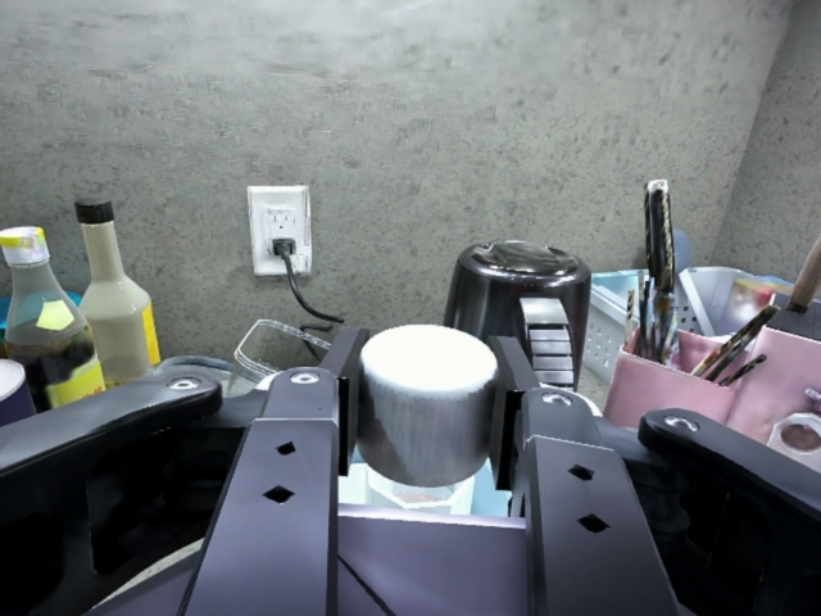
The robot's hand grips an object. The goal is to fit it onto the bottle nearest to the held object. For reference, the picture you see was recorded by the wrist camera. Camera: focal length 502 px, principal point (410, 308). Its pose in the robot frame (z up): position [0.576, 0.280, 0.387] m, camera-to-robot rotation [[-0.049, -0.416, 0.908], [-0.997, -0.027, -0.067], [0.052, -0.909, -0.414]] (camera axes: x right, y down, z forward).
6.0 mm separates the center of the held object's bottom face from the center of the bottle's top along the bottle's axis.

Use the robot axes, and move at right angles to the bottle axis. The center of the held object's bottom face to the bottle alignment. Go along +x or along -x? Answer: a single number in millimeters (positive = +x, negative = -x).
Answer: -2.5

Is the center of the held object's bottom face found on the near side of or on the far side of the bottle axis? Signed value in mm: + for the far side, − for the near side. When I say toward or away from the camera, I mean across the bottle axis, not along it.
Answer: 2.6

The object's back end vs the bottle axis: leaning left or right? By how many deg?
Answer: 0°

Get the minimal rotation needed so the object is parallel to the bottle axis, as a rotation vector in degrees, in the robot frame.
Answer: [0, 0, 0]

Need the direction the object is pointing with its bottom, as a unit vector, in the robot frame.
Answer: [0.01, 0.01, -1.00]

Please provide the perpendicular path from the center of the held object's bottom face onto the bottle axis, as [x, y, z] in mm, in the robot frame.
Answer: [-2.5, 0.6, 0.0]

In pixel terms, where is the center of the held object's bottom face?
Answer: (422, 439)

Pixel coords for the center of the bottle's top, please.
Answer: (419, 466)

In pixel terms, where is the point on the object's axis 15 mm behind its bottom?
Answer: (427, 387)

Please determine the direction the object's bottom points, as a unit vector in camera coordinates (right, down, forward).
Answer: [-0.06, 0.91, 0.42]

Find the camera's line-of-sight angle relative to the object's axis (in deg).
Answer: 51°

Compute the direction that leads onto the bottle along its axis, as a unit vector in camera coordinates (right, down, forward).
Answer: [-0.05, 0.91, 0.41]

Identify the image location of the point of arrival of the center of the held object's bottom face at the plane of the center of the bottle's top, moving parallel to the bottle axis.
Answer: (421, 459)
